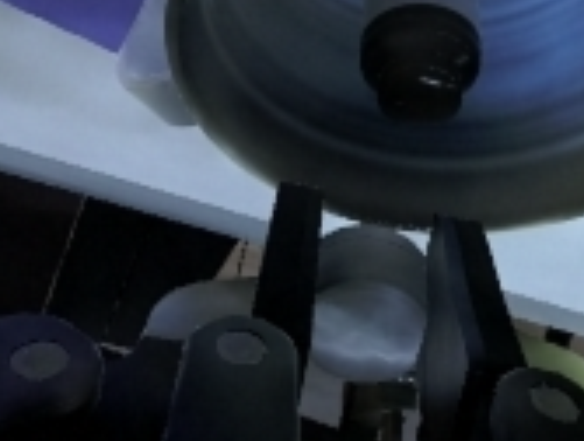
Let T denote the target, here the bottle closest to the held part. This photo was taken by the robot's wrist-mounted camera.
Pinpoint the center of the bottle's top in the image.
(419, 101)
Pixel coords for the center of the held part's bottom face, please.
(365, 274)
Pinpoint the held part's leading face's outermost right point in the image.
(429, 277)
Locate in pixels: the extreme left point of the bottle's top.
(376, 99)
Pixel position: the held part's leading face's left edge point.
(301, 272)
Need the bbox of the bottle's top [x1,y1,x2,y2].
[376, 72, 462, 127]
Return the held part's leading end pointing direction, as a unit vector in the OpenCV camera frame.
[0.04, -0.43, 0.90]
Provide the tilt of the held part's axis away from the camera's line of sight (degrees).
41 degrees
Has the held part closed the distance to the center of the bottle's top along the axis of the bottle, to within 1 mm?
No
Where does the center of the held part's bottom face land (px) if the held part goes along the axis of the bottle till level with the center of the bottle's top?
(375, 124)
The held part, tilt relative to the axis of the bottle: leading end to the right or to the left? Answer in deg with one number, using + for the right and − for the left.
-2
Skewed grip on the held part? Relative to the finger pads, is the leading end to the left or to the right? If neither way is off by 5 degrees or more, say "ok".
ok
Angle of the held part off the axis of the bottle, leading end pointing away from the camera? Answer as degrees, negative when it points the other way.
21
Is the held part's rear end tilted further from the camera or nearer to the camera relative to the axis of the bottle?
Nearer
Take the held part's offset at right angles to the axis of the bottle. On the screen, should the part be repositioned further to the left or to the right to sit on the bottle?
It should be repositioned further to the right.
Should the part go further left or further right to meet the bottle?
right
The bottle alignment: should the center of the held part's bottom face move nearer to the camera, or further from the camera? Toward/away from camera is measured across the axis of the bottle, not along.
Nearer
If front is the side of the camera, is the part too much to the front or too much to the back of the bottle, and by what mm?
Too much to the back, 7.7 mm.
